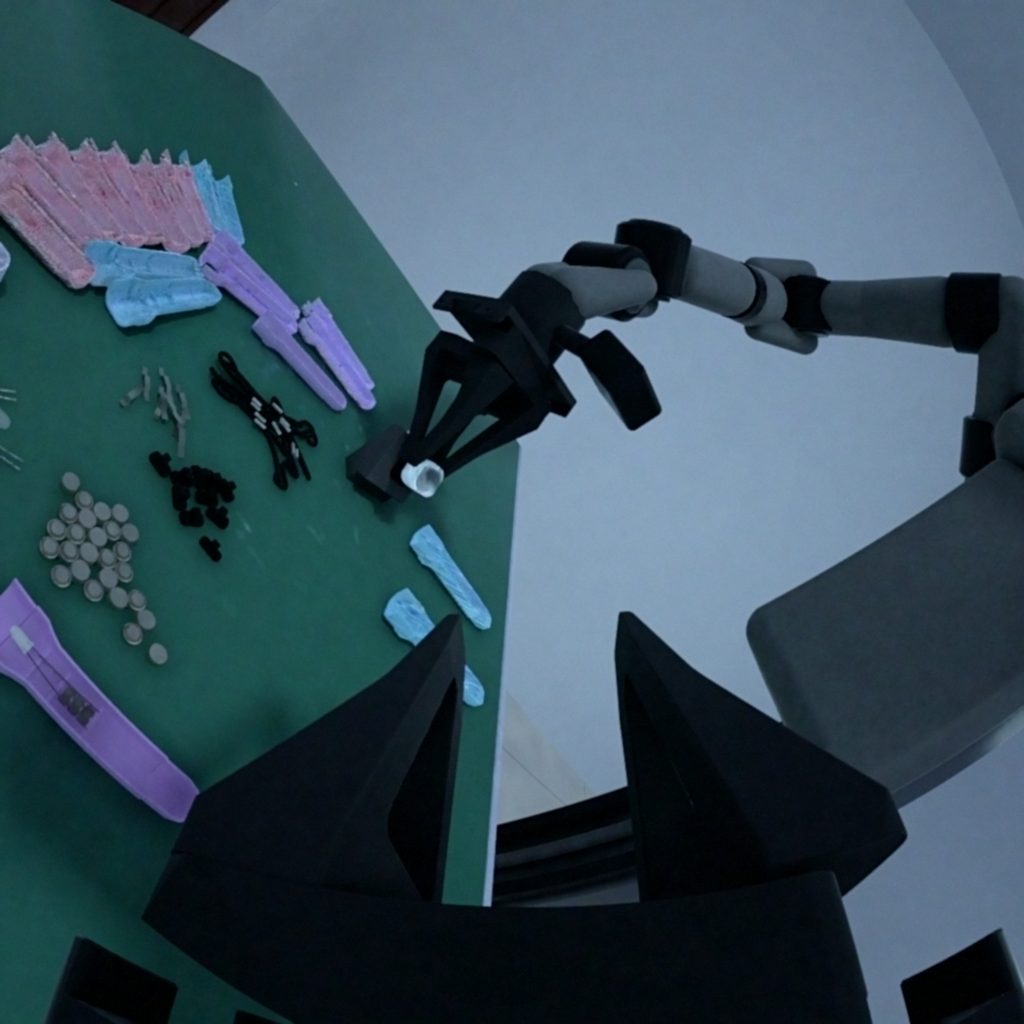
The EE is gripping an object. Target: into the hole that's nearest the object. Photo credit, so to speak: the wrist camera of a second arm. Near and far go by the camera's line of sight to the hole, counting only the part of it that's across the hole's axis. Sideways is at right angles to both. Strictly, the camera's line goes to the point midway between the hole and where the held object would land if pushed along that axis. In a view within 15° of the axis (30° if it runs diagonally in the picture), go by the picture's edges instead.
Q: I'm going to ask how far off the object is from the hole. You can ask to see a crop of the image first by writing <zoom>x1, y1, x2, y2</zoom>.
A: <zoom>350, 420, 450, 520</zoom>
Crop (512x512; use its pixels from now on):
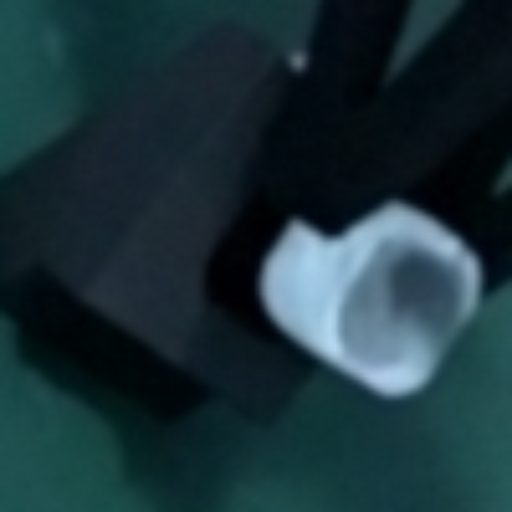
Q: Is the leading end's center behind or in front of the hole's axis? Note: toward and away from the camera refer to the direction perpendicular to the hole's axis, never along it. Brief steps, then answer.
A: Leading end at (324, 264), hole at (284, 260)
Gap along the axis ≈ 10.9 mm
Pushed straight in, it lands at (281, 229)
Its miss has a component of 21.1 px toward the viewer
Scale that way ≈ 6.17 px/mm
Offset = 21.1 / 6.17 = 3.4 mm
So: in front
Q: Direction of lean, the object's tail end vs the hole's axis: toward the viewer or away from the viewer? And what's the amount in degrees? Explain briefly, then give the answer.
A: If it were straight, the object would be seen about 39° from end-on
It's seen about 40° from end-on
Its tail end leans 40 - 39 = 1° away from the viewer, so its leading end points toward the viewer
So: 1° away
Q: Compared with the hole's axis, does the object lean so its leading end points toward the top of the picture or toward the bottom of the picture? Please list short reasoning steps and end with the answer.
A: Leading end at (324, 264)
10 mm back along its center line: (371, 288)
If it were straight, that would be at (365, 297)
The difference has a component of 11.0 px toward the top of the picture
At about 8.35 px/mm, that's 11.0 / 8.35 = 1.3 mm
Its tail end leans asin(1.3 / 10) = 7° that way, so its leading end points toward the bottom of the picture
So: down
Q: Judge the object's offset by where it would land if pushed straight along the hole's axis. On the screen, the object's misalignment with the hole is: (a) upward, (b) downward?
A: (a) upward
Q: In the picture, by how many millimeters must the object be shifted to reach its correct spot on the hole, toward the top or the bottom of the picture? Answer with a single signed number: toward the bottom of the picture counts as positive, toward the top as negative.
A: +2.7 mm
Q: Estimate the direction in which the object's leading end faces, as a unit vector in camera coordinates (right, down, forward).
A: [-0.71, -0.34, 0.62]
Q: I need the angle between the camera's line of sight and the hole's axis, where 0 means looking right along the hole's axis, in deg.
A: 39
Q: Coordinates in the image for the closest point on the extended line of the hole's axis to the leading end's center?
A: (326, 294)
